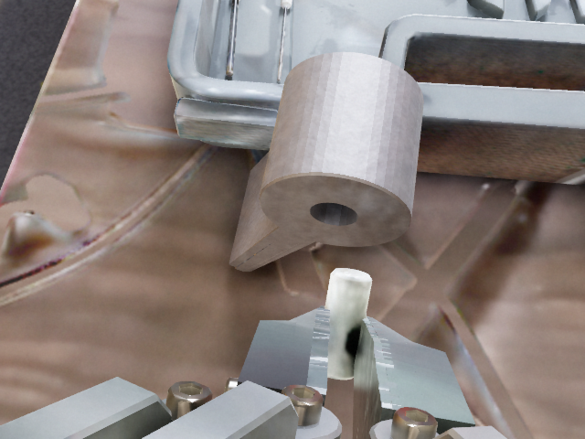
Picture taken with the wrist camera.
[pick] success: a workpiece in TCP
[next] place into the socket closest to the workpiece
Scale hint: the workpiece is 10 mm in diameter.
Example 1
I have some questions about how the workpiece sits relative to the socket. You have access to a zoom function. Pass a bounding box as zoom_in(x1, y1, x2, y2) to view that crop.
zoom_in(240, 139, 540, 439)
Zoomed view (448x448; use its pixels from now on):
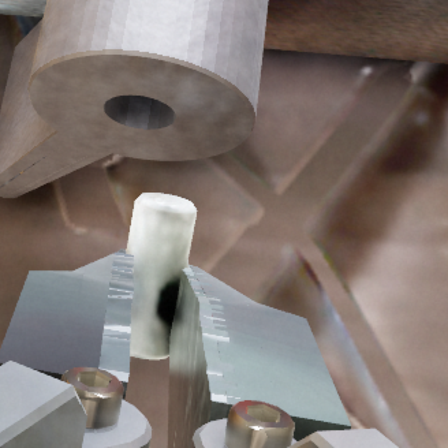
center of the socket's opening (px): (139, 112)
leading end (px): (167, 199)
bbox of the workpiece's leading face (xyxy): [136, 191, 198, 208]
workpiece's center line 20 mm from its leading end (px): (143, 331)
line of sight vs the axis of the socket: 63 degrees
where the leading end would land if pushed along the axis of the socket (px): (181, 99)
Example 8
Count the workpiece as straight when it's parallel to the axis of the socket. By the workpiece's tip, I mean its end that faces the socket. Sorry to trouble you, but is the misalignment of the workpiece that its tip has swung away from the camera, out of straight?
No
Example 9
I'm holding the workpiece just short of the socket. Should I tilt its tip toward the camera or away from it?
Away from the camera.
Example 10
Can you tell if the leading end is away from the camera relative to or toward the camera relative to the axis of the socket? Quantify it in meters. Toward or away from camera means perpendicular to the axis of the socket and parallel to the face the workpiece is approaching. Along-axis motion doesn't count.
toward, 0.006 m
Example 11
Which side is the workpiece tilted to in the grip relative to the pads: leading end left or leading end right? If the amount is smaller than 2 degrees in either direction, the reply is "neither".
neither
